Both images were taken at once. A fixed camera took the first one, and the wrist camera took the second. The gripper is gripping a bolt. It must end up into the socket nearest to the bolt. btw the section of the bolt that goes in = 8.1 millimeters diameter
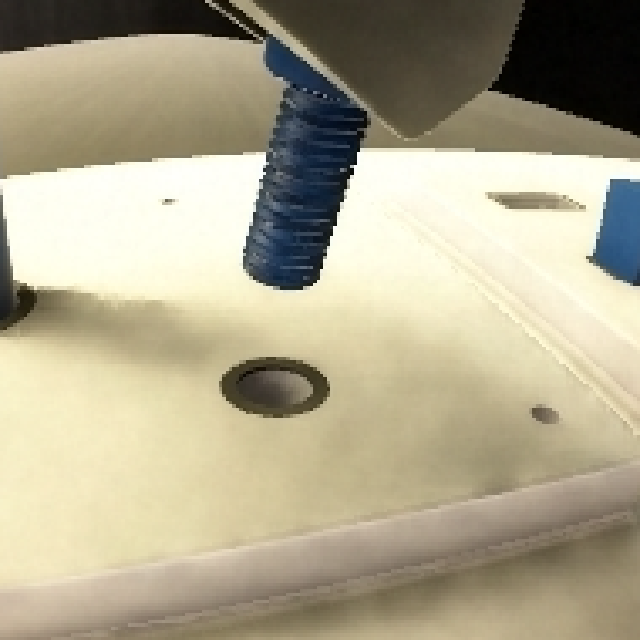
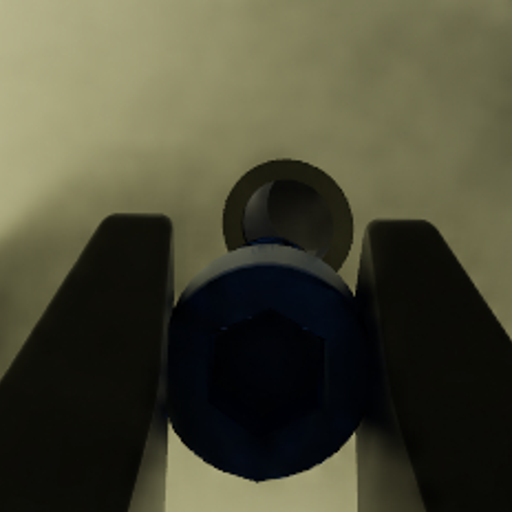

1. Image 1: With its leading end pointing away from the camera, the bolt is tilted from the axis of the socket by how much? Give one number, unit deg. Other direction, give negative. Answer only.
8.4

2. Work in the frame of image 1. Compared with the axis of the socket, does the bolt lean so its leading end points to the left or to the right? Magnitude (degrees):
left, 11.5°

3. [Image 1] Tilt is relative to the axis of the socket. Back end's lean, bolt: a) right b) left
a

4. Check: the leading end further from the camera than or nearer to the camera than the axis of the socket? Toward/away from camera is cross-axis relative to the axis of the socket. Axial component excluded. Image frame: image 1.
nearer

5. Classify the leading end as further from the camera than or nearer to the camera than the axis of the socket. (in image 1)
nearer
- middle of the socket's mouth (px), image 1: (274, 385)
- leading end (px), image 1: (280, 268)
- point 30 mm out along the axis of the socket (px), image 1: (284, 123)
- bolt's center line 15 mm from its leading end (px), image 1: (318, 132)
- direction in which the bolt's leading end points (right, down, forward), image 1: [-0.21, 0.67, 0.71]
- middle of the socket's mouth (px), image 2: (287, 226)
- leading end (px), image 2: (269, 285)
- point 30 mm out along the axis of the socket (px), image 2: (188, 310)
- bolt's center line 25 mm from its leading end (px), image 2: (266, 358)
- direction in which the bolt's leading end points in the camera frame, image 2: [-0.05, 0.04, 1.00]
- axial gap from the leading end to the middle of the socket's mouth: 16 mm
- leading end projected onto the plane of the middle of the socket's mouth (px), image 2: (310, 244)
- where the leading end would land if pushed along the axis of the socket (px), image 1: (275, 398)
